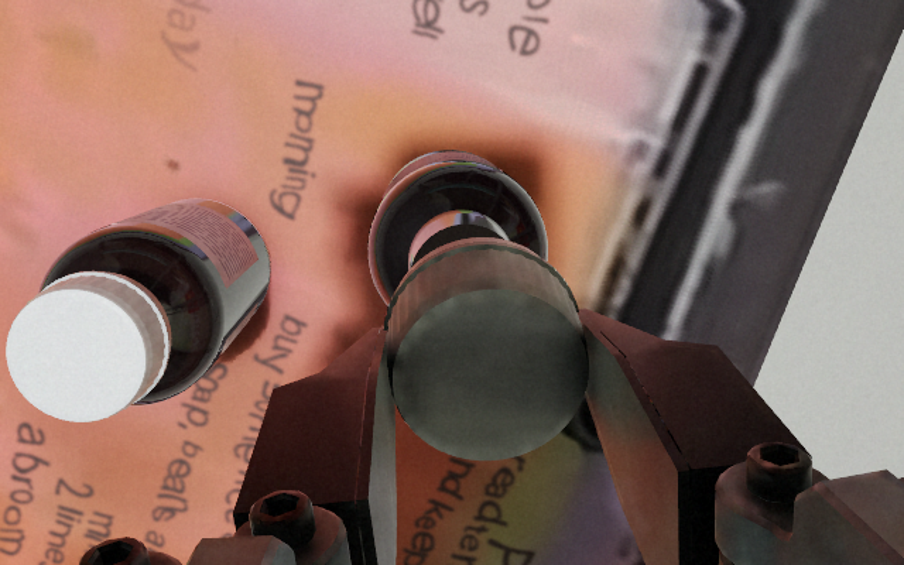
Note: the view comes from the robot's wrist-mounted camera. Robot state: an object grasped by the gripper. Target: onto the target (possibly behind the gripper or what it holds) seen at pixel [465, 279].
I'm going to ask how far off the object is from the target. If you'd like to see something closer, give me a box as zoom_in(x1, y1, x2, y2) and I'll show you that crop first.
zoom_in(290, 150, 640, 500)
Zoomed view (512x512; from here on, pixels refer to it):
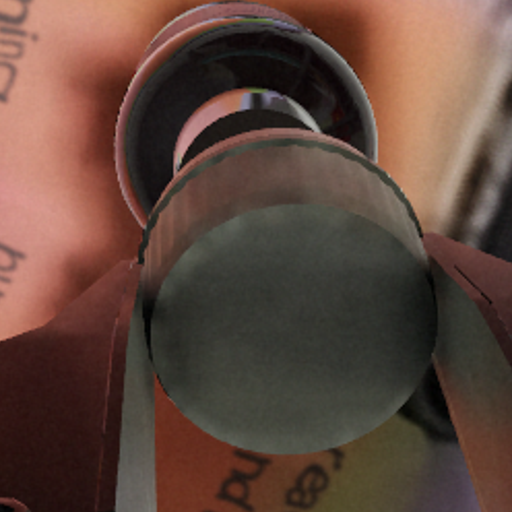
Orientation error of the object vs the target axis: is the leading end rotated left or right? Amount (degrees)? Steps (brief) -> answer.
Leading end at (277, 249)
10 mm back along its center line: (285, 292)
If it were straight, that would be at (284, 272)
The difference has a component of 2.0 px right
At about 9.83 px/mm, that's 2.0 / 9.83 = 0.2 mm
Its tail end leans asin(0.2 / 10) = 1° that way, so its leading end points left
Final answer: left, 1 deg
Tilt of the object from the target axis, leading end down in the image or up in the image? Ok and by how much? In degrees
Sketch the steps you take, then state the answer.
Leading end at (277, 249)
10 mm back along its center line: (285, 292)
If it were straight, that would be at (284, 272)
The difference has a component of 20.4 px down in the image
At about 9.53 px/mm, that's 20.4 / 9.53 = 2.1 mm
Its tail end leans asin(2.1 / 10) = 12° that way, so its leading end points up in the image
Final answer: up, 12 deg
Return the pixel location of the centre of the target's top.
(257, 189)
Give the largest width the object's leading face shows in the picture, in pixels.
264 px
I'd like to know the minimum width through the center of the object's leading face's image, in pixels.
235 px
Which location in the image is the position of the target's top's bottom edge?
(257, 269)
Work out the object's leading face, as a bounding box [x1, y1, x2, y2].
[146, 126, 408, 362]
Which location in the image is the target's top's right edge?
(339, 189)
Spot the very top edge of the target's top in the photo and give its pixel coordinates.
(257, 108)
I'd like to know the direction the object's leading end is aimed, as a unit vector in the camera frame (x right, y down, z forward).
[-0.06, -0.40, 0.92]
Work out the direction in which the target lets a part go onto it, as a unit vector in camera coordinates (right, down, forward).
[-0.04, -0.19, 0.98]
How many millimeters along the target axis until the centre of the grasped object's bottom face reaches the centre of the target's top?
Hard to tell from nearly end-on: roughly 27 to 45 mm. A side view would help.
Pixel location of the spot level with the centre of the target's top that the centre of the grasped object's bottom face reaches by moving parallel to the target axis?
(261, 192)
